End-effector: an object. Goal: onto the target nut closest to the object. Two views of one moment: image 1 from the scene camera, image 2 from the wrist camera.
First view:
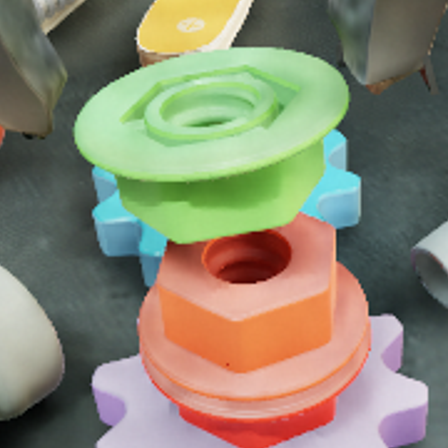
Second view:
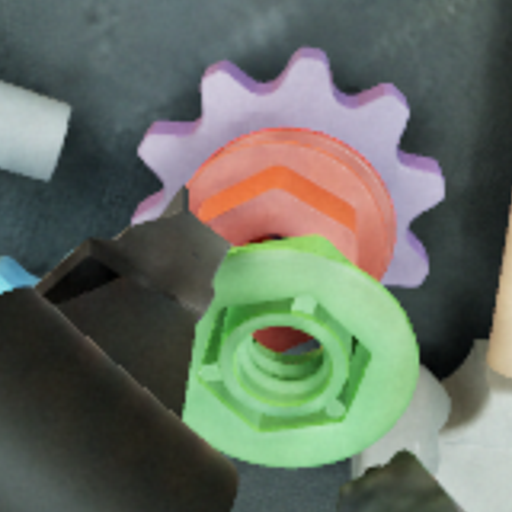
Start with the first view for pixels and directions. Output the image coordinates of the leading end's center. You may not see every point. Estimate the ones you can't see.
[224, 189]
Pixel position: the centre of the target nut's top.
[247, 252]
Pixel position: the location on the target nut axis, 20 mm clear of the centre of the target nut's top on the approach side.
[237, 132]
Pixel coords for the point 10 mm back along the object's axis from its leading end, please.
[212, 120]
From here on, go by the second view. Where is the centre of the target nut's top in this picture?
[273, 274]
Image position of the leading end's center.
[290, 315]
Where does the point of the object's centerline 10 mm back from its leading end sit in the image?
[284, 357]
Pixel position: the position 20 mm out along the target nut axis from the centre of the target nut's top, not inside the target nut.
[266, 335]
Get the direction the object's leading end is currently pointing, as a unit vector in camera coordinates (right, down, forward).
[0.11, -0.33, 0.94]
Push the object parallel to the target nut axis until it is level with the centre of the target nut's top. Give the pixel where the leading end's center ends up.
[293, 279]
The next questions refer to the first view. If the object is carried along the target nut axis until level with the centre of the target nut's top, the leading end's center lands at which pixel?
[232, 262]
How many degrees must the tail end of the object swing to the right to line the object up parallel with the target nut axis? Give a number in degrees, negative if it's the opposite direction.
3
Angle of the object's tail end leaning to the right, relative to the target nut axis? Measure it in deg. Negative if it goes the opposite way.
-3
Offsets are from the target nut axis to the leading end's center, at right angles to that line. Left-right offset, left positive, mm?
2 mm
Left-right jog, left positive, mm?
-2 mm
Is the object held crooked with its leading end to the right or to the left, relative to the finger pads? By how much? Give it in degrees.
Left, 1°
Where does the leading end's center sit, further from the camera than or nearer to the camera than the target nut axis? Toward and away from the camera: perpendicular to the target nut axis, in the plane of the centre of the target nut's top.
Nearer
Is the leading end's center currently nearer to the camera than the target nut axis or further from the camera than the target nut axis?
Nearer
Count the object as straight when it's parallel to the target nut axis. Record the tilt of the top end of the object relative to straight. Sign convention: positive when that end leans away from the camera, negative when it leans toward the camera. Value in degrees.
7°
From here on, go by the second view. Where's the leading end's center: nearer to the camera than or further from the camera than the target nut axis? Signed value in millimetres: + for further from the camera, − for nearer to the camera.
0
